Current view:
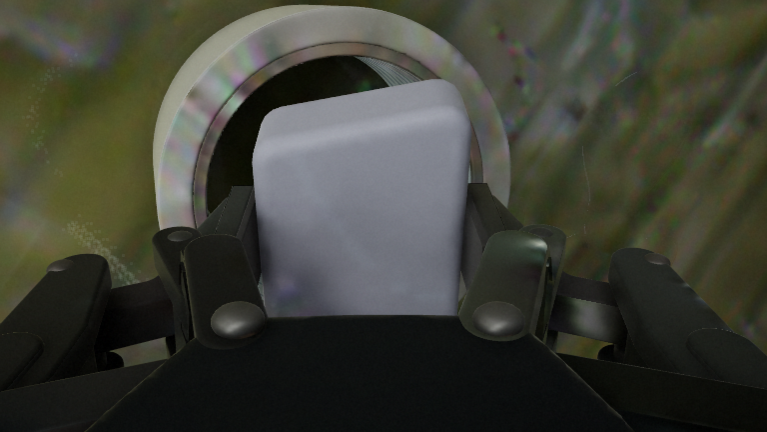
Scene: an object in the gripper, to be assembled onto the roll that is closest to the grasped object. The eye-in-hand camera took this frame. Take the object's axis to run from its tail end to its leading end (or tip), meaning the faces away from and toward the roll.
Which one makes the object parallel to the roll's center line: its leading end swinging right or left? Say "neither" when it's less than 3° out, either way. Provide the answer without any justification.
left
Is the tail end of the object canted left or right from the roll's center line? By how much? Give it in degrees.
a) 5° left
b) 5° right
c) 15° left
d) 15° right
c
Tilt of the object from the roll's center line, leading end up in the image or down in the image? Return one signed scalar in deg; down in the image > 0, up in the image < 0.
-13
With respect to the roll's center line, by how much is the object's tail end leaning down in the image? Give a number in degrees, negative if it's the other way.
+13
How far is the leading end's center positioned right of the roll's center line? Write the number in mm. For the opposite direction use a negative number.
0
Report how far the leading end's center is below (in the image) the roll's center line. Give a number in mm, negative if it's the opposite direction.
+1
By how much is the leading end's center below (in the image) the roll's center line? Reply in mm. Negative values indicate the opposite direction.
+1
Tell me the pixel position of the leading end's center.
(361,211)
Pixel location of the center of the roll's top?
(346,194)
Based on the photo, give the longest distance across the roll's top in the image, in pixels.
368 px
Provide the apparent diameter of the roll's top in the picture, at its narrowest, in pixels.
341 px
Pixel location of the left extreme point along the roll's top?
(156,209)
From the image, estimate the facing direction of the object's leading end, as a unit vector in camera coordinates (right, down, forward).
[-0.03, -0.49, 0.87]
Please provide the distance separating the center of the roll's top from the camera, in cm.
20.9 cm
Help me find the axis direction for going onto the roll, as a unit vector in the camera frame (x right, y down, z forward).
[-0.29, -0.26, 0.92]
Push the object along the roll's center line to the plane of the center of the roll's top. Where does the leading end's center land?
(346,197)
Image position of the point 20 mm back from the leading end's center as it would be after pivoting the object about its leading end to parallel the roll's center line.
(384,233)
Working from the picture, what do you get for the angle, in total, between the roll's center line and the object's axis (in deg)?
20°
